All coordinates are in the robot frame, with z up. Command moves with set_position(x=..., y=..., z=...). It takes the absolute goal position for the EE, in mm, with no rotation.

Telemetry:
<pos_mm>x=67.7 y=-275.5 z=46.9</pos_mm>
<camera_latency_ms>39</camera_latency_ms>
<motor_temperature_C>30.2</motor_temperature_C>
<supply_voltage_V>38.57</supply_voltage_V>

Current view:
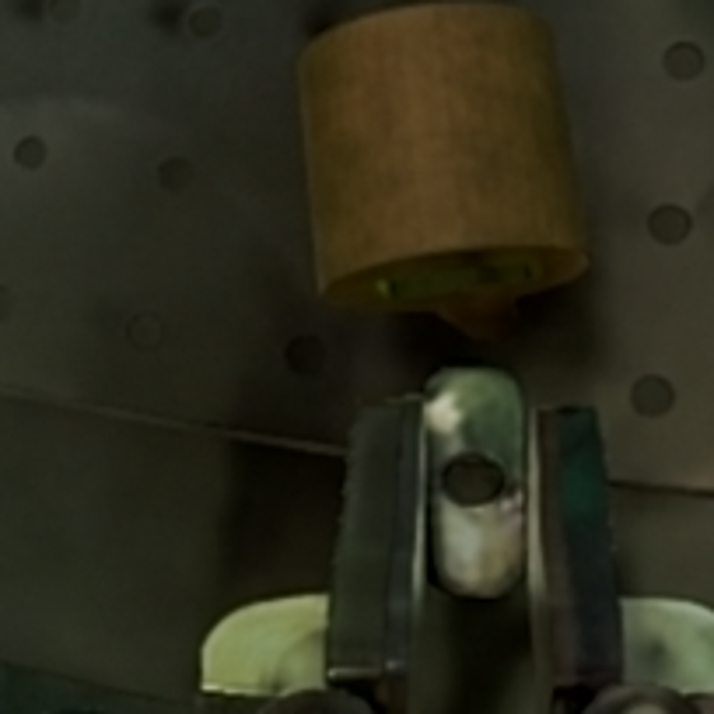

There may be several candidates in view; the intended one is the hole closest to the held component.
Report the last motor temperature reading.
30.2 C
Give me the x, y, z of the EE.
x=67.7 y=-275.5 z=46.9
